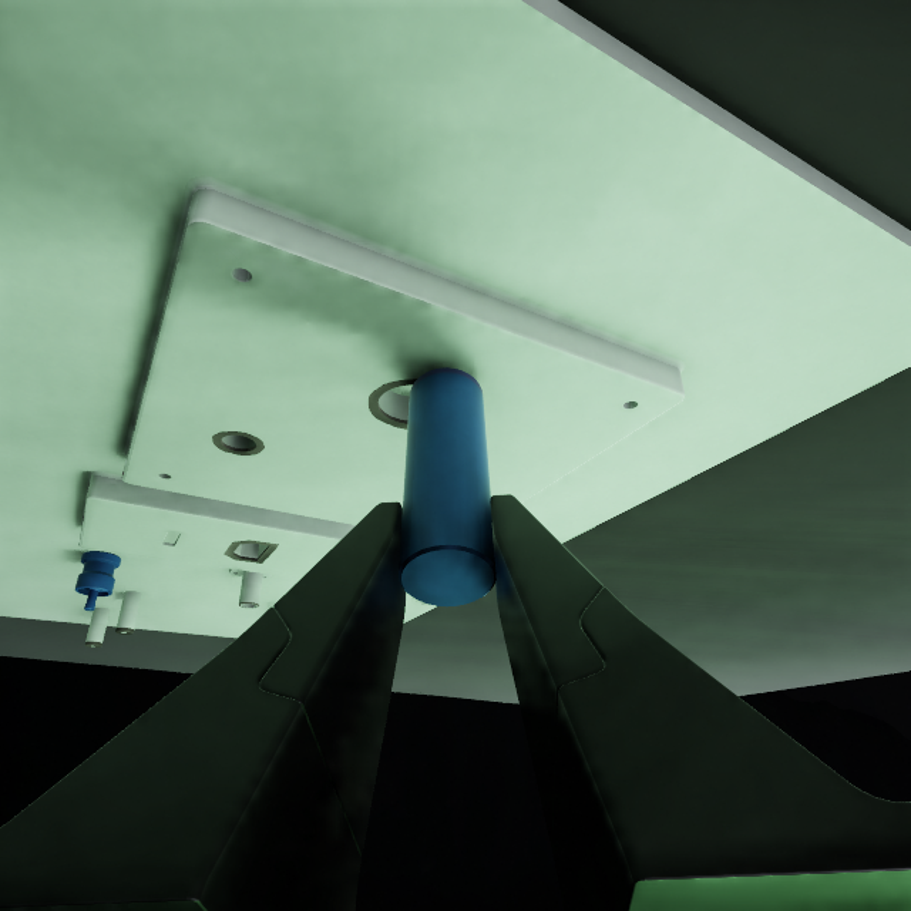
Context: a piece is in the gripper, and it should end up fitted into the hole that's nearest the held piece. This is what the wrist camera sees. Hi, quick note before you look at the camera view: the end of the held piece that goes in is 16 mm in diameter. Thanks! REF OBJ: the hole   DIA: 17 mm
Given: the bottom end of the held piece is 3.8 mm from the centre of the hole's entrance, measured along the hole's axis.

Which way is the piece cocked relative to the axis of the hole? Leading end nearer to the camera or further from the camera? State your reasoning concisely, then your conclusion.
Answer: If it were straight, the piece would be seen about 57° from end-on
It's seen about 37° from end-on
Its tail end leans 57 - 37 = 20° nearer to the camera, so its leading end points further from the camera
=> further

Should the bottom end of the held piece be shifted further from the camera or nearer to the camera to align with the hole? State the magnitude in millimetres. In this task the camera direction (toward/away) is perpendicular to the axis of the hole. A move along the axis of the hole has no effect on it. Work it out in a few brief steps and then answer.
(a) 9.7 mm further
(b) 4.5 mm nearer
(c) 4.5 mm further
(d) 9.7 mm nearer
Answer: Leading end at (446, 396), hole at (414, 405)
Gap along the axis ≈ 3.8 mm
Pushed straight in, it lands at (446, 382)
Its miss has a component of 23.5 px nearer to the camera
Scale that way ≈ 2.43 px/mm
Offset = 23.5 / 2.43 = 9.7 mm
=> a
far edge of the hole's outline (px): (415, 424)
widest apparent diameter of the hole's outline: 73 px
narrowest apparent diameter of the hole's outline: 39 px
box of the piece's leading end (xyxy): [409, 366, 482, 425]
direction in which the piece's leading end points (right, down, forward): [-0.02, -0.67, 0.74]
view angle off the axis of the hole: 58 degrees
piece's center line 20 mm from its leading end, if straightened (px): (447, 479)
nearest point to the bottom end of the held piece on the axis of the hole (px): (414, 419)
